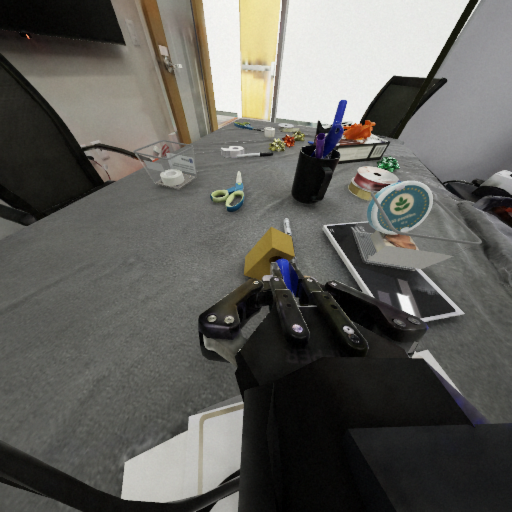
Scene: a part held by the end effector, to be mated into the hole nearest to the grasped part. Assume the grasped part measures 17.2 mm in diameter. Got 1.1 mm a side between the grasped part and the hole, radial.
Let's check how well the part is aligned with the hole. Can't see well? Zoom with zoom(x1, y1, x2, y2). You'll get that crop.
zoom(230, 220, 330, 320)
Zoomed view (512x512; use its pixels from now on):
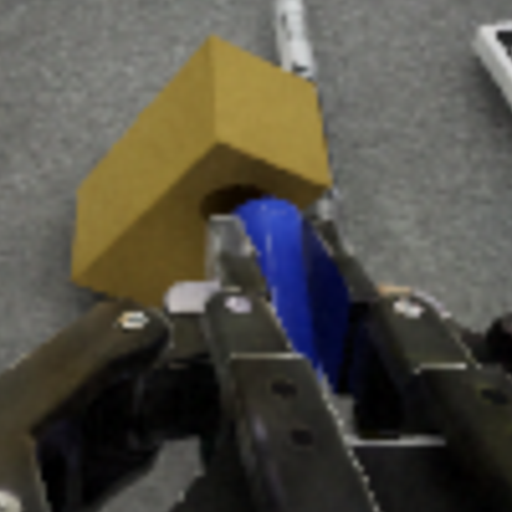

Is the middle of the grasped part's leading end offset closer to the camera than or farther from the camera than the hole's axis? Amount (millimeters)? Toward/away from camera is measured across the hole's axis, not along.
3 mm closer

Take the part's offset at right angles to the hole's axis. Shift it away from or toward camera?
Away

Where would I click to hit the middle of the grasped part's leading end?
[264, 218]

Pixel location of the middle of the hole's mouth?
[236, 208]

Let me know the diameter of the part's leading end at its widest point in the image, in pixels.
72

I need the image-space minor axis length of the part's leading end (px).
42

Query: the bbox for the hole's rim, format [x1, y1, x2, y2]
[198, 184, 275, 230]

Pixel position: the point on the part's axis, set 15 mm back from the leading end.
[270, 270]

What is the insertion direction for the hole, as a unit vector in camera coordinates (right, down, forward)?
[0.03, -0.79, 0.62]

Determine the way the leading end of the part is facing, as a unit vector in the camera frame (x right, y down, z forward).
[0.01, -0.78, 0.63]

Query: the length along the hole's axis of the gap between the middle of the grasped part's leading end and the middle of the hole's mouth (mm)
6

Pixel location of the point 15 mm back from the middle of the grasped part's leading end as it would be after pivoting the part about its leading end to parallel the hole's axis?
[269, 271]

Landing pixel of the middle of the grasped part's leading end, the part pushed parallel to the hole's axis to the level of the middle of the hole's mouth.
[262, 198]
